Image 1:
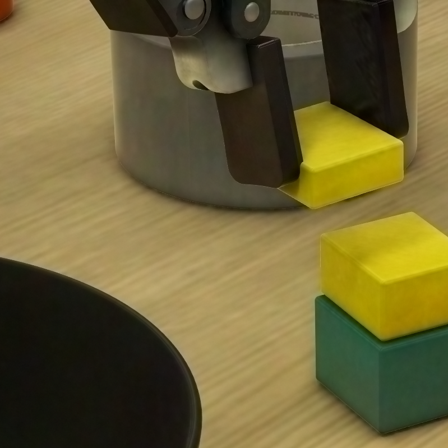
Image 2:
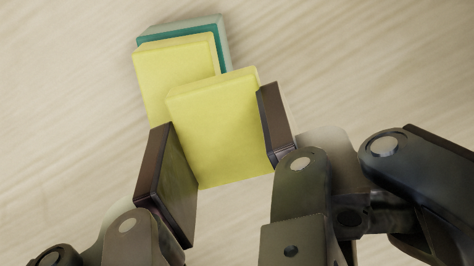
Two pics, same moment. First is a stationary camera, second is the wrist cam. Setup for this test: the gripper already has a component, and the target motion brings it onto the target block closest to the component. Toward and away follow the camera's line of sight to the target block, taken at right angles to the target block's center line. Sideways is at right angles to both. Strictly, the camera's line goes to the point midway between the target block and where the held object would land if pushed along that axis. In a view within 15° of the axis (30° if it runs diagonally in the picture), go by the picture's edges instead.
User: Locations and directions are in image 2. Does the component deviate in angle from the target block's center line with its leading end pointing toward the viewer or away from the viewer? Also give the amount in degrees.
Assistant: 1 degree away
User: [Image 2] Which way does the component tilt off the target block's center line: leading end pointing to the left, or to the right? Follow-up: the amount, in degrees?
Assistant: 0 degrees
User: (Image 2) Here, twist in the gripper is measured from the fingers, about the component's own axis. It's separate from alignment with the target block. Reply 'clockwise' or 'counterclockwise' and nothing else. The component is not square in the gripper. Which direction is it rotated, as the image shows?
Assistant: clockwise
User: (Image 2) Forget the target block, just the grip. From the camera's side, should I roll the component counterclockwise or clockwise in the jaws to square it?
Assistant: counterclockwise
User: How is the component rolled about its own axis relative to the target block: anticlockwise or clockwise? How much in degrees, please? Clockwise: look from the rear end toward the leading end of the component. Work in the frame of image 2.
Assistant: 7 degrees anticlockwise
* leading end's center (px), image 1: (320, 174)
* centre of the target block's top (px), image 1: (397, 245)
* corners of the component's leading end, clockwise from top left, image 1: (237, 167), (328, 138), (405, 181), (312, 211)
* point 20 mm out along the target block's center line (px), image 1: (397, 172)
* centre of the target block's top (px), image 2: (178, 90)
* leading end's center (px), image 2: (227, 122)
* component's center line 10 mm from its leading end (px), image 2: (225, 134)
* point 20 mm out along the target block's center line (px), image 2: (168, 110)
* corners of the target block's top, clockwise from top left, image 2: (129, 53), (208, 39), (225, 126), (151, 137)
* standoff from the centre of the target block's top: 21.0 mm
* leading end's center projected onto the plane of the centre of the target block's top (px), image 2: (231, 101)
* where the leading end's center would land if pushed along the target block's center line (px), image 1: (321, 250)
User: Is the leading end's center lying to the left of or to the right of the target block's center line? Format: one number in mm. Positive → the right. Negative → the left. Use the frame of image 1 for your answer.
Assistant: -19.1
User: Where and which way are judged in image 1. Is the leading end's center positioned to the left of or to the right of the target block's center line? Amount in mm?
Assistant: 19.1 mm left
